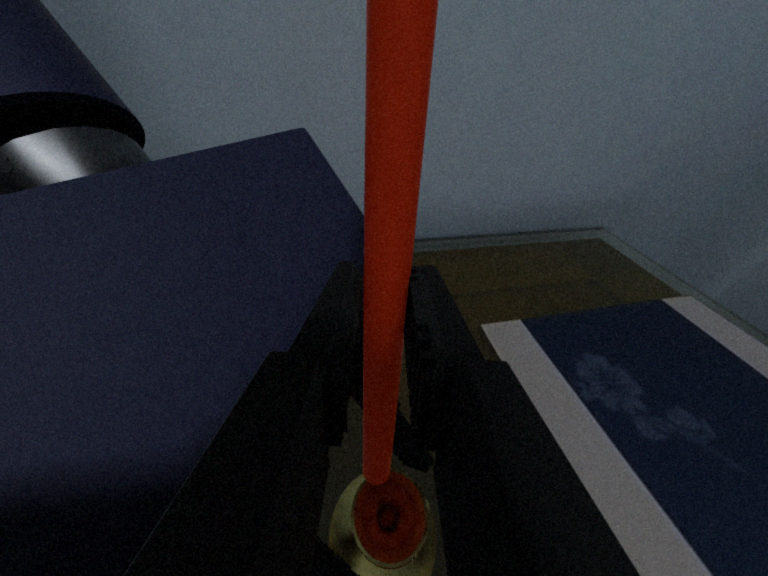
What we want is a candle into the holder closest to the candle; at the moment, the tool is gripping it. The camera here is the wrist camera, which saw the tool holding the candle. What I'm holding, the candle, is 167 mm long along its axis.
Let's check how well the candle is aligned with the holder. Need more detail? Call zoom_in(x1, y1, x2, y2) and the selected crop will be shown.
zoom_in(290, 336, 530, 576)
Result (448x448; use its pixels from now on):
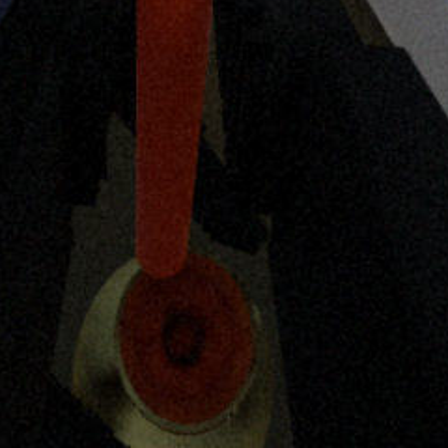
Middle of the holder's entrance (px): (186, 330)
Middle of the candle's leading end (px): (161, 250)
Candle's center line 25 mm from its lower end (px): (164, 187)
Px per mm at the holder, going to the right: 4.1
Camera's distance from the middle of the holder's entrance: 15.8 cm

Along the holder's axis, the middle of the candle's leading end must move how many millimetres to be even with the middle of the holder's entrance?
Hard to tell when looking along the axis: roughly 19 to 36 mm. A side view would help.
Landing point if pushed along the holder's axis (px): (158, 276)

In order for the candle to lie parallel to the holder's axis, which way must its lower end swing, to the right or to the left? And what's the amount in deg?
0.2° left

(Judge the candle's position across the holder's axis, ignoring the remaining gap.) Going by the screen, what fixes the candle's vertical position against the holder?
Bring it lower

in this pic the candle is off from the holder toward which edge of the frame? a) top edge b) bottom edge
a

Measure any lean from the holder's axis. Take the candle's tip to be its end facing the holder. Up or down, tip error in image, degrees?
Down 11.2°

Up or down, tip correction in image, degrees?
Up 11.2°
